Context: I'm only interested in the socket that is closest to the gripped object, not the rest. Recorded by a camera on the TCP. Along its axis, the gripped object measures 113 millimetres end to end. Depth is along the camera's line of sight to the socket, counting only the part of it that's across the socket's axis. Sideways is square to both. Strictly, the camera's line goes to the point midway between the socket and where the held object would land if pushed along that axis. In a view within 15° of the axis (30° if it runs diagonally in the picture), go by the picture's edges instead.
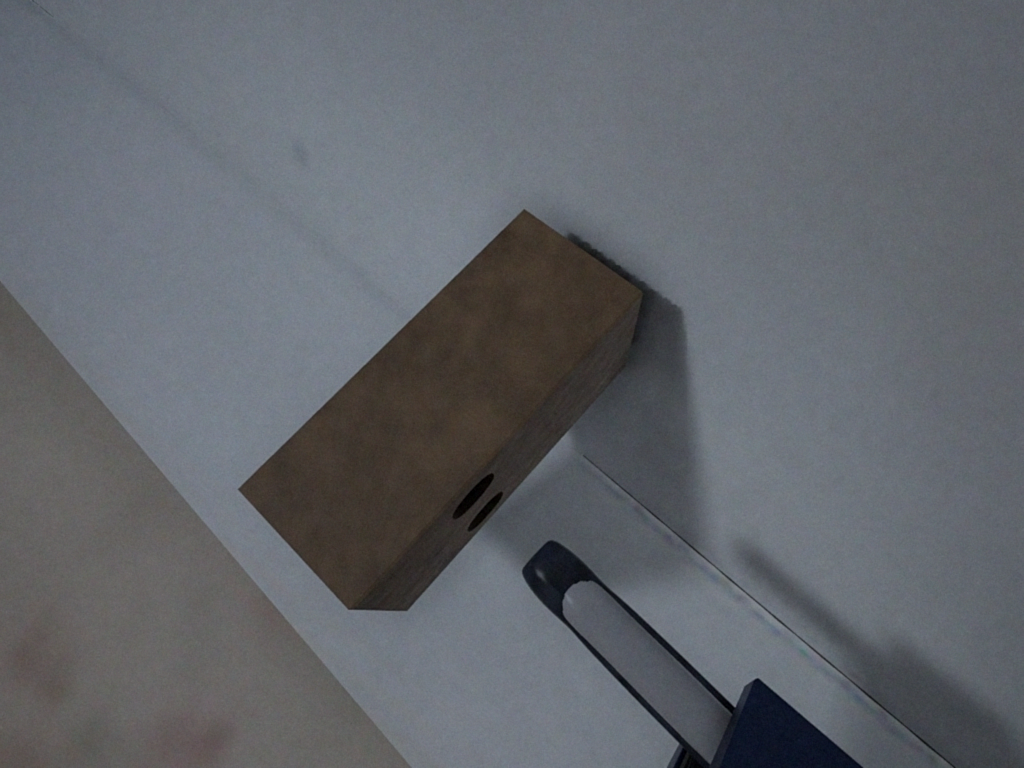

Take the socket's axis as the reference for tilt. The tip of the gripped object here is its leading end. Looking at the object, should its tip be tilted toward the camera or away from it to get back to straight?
toward
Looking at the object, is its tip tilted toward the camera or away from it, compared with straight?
away
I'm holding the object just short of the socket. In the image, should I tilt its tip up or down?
Down
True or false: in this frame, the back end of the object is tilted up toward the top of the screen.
False
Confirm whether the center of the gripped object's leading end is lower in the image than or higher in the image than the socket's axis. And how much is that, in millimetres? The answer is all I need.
Lower, 0.2 mm
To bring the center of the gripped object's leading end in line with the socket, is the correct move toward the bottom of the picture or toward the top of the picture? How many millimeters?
Up, 0.2 mm
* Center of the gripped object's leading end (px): (536, 555)
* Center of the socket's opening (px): (473, 496)
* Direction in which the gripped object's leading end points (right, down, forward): [-0.71, -0.62, 0.33]
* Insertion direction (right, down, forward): [-0.74, -0.61, 0.30]
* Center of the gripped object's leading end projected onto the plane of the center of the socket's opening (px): (473, 497)
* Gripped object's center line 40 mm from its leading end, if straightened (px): (714, 719)
